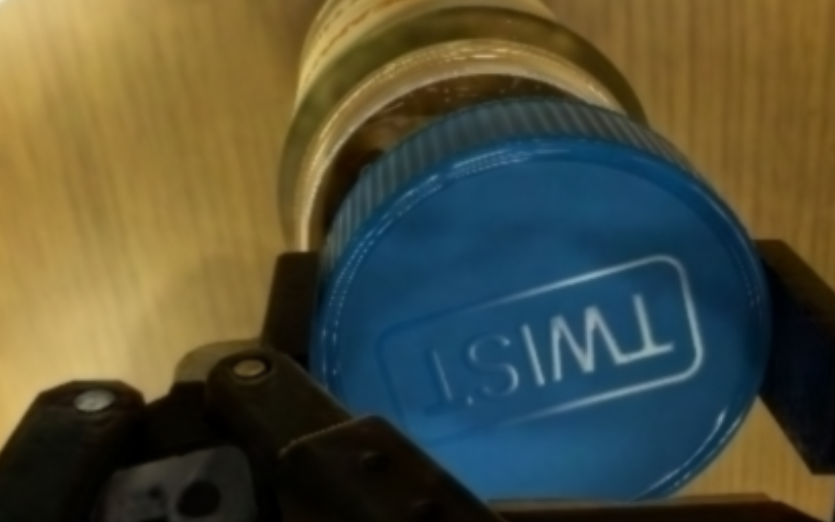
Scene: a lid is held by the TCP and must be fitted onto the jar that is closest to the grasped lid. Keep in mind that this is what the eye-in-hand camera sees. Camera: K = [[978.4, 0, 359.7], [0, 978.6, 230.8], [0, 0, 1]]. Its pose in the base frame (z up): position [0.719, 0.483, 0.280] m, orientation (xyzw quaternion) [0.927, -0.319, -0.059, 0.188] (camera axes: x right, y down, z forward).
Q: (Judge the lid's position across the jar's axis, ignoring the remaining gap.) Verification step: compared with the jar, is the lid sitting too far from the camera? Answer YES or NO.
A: YES
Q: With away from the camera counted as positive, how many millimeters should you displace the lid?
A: -10.0 mm
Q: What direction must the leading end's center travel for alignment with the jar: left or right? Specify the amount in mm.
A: 3.8 mm left
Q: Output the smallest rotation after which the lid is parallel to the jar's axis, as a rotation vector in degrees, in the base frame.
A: [1, 1, 0]
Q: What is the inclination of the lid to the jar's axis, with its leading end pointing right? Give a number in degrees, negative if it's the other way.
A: 1
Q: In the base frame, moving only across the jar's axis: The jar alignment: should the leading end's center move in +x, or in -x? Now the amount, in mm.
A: 0.6 mm -x
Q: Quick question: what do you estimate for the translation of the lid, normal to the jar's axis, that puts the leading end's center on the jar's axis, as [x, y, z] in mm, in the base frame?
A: [-0.6, 10.7, 0.0]
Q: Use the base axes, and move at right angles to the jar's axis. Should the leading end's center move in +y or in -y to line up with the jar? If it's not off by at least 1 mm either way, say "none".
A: +y
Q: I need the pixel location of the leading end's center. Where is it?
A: [523, 300]
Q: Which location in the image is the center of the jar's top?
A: [481, 244]
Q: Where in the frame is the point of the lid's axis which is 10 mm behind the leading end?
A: [532, 327]
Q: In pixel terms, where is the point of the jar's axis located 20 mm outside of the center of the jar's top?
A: [496, 295]
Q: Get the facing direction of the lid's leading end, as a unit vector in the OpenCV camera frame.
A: [0.01, -0.38, 0.92]
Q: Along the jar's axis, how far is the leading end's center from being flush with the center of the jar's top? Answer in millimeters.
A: 5.6 mm
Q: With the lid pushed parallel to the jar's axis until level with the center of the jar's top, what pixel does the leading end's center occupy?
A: [518, 286]
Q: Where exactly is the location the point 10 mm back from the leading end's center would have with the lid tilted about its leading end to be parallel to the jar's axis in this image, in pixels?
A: [533, 327]
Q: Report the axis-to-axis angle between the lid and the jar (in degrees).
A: 1
